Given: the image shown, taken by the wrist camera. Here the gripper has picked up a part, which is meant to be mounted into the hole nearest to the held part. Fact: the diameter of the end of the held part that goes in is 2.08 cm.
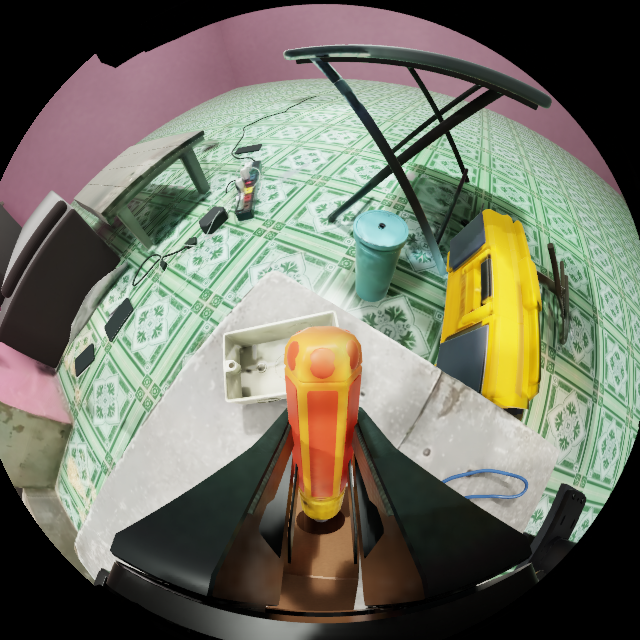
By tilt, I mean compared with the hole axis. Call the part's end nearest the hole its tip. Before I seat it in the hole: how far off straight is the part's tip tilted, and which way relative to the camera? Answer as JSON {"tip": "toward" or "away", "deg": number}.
{"tip": "away", "deg": 24}
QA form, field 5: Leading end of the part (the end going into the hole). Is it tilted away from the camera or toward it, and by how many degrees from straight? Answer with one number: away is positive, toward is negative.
24°
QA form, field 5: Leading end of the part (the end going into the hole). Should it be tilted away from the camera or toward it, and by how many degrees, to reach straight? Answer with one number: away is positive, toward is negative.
-24°
